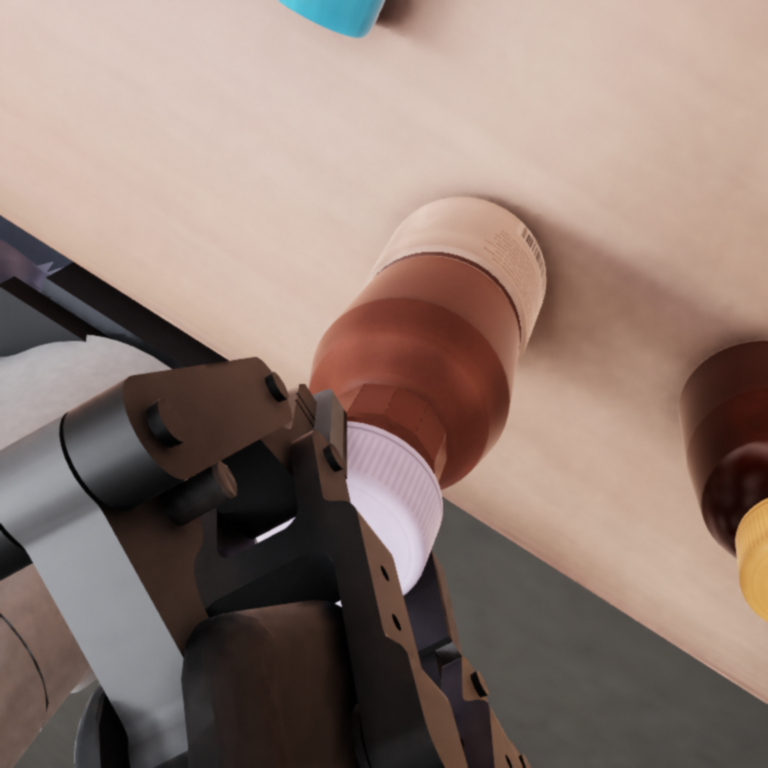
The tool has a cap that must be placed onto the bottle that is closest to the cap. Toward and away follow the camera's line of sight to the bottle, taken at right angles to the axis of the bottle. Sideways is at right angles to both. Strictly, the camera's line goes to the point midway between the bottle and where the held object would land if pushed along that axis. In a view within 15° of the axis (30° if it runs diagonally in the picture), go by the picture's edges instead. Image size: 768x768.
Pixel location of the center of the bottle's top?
(369, 470)

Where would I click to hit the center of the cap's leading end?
(359, 492)

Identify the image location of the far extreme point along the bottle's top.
(346, 516)

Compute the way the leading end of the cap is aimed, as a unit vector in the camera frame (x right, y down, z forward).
[0.26, -0.48, 0.84]

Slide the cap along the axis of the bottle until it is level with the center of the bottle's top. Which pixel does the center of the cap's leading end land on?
(378, 454)

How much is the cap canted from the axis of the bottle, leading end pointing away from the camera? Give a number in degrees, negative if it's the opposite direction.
-1

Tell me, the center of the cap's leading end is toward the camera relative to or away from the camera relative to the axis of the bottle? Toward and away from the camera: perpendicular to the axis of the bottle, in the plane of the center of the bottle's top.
toward

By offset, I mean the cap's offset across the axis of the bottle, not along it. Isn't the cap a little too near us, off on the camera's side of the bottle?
Yes

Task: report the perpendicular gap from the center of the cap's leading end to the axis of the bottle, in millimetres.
5.7
